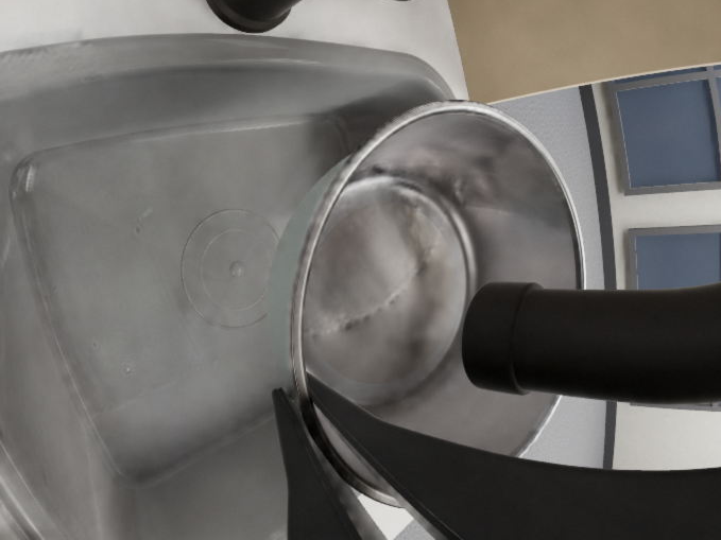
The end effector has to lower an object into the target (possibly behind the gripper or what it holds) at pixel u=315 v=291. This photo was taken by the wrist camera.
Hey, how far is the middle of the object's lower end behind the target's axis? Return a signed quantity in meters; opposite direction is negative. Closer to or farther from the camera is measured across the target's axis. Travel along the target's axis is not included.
+0.0242

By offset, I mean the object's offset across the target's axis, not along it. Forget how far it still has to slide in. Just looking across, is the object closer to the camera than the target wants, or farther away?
farther away

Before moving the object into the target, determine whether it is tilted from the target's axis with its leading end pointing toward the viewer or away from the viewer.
away

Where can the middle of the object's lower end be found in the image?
(389, 294)

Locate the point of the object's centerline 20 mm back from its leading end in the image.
(425, 301)

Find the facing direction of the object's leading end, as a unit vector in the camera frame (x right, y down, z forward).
[-0.63, 0.00, 0.77]

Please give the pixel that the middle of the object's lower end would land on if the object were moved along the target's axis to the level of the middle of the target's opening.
(365, 292)

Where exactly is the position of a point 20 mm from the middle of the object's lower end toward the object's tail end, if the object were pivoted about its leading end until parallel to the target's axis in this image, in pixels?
(433, 297)
